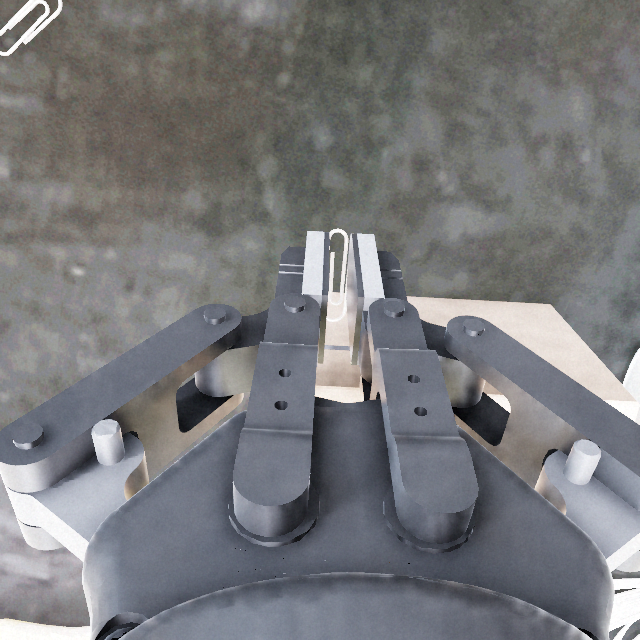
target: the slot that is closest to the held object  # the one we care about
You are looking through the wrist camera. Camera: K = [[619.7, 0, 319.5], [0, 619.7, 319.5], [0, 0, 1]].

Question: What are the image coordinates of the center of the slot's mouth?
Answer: (336,347)

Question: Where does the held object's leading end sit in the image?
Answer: (332,321)

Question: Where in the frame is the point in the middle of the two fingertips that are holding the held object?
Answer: (338,272)

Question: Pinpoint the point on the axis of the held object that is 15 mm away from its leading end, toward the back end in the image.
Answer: (336,274)

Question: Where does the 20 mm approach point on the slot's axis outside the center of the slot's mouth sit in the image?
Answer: (340,289)

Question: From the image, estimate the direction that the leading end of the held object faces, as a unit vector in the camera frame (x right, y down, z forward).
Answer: [-0.08, 0.97, 0.22]

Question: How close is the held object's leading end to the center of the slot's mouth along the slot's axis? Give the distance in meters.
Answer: 0.009 m

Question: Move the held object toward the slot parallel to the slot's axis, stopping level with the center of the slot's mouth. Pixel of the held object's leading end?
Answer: (330,347)

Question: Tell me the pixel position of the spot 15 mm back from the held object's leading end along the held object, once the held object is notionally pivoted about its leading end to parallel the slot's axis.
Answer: (335,277)

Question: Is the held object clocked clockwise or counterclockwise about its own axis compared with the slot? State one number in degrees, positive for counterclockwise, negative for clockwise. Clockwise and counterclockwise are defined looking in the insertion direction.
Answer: 2

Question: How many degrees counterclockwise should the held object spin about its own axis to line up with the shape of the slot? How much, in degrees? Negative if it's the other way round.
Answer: -2

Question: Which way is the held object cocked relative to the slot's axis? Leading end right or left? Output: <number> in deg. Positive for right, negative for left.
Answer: -1

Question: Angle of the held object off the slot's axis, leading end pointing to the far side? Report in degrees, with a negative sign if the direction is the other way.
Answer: -12
